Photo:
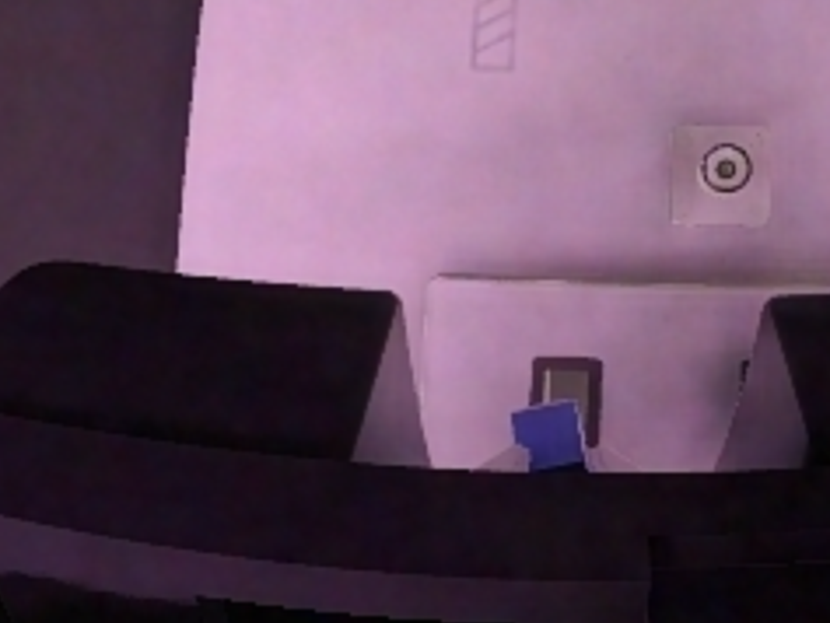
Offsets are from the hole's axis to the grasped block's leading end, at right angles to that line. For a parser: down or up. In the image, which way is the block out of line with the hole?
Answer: down

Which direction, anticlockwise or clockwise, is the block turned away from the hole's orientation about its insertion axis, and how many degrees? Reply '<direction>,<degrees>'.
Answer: anticlockwise,14

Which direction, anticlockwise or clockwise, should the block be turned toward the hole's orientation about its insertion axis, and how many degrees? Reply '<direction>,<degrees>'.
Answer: clockwise,14

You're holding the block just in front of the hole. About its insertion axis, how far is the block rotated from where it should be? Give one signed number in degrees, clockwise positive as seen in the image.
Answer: -14°

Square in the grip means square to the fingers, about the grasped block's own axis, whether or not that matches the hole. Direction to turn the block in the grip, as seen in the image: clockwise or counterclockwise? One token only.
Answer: clockwise
